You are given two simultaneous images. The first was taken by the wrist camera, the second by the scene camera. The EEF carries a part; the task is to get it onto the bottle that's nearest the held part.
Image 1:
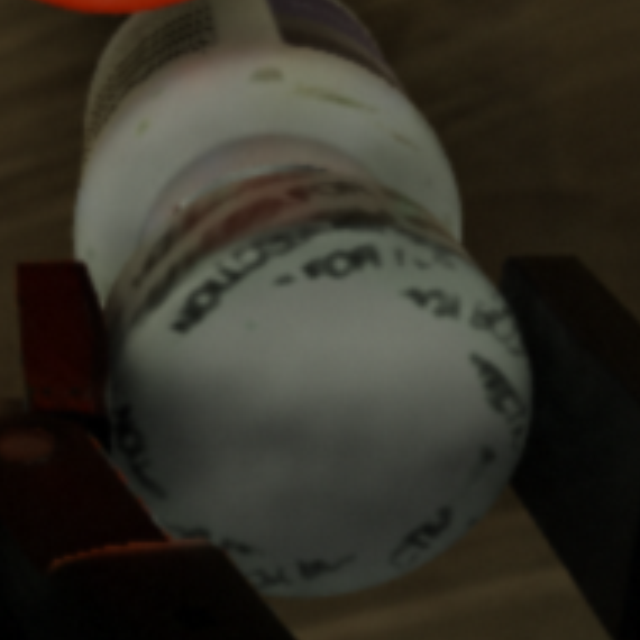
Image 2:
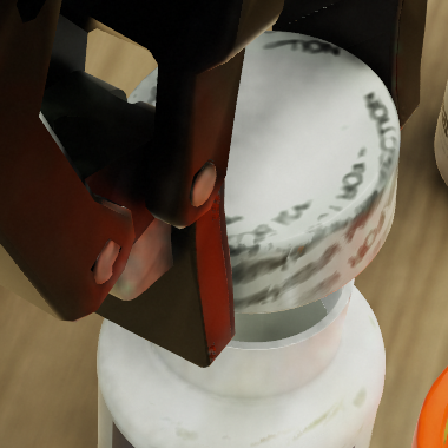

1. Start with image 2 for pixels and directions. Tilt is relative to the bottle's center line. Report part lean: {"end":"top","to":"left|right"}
{"end":"top","to":"left"}
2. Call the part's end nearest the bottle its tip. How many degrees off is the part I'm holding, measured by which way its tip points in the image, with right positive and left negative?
7°
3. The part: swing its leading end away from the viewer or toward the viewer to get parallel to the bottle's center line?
toward
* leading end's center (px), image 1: (287,343)
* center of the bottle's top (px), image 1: (279,303)
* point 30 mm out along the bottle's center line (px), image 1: (306,419)
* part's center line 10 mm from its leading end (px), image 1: (307,390)
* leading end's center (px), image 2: (258,211)
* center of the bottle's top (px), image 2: (250,266)
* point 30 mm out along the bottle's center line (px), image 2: (265,125)
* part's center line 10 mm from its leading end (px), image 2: (254,166)
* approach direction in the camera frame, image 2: [0.01, 0.57, 0.82]
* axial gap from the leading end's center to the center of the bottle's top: 12 mm
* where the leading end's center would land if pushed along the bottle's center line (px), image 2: (252,266)
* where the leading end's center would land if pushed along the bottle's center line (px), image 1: (277,300)
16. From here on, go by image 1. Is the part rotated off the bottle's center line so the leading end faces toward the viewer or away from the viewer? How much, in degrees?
6 degrees toward
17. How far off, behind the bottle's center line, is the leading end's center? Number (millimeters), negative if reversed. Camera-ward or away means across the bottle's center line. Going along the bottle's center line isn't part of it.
0
